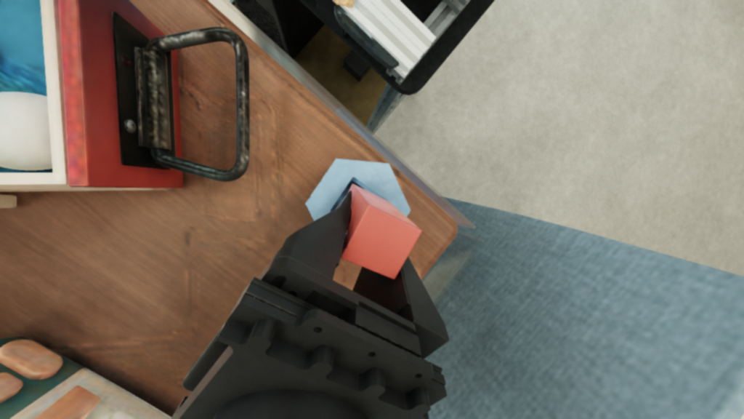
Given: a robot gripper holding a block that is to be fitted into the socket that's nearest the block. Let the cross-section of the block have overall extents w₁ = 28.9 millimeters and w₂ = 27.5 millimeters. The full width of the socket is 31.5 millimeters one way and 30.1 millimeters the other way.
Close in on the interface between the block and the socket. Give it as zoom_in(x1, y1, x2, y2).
zoom_in(320, 160, 440, 280)
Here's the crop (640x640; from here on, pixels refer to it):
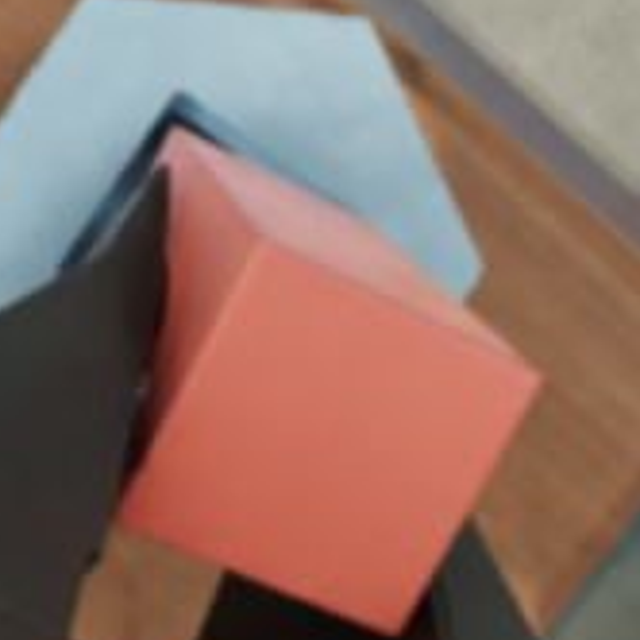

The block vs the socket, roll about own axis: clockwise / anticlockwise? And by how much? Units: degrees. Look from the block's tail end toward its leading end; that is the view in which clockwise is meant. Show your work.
Across its leading end, its midline runs from x=174, y=365 to x=274, y=174
Matched to the socket, that would run from x=162, y=358 to x=286, y=182
So it's rolled about 8° anticlockwise
Final answer: 8 degrees anticlockwise

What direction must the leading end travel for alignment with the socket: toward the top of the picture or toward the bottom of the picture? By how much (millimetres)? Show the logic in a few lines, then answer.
Leading end at x=224, y=271, socket at x=213, y=252
Gap along the axis ≈ 6.9 mm
Pushed straight in, it lands at x=218, y=267
Its miss has a component of 15.4 px toward the bottom of the picture
Scale that way ≈ 7.63 px/mm
Offset = 15.4 / 7.63 = 2.0 mm
Final answer: 2.0 mm up

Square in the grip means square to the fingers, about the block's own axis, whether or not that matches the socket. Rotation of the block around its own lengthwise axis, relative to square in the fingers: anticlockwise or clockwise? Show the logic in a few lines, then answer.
Across its leading end, its midline runs from x=174, y=365 to x=274, y=174
Square in the fingers, that would run from x=162, y=358 to x=286, y=181
So it's rolled about 8° anticlockwise
Final answer: anticlockwise

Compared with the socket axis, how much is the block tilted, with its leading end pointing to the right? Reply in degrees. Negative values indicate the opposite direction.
-3

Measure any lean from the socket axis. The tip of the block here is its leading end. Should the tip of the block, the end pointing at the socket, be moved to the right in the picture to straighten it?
Yes

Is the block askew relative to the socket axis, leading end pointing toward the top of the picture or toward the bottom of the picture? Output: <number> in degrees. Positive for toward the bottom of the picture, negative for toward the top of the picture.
-11

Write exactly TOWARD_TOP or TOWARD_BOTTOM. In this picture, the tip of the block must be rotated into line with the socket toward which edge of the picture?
TOWARD_BOTTOM
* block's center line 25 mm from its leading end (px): x=259, y=328
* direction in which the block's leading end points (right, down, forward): [-0.19, -0.25, 0.95]
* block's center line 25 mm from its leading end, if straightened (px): x=249, y=286
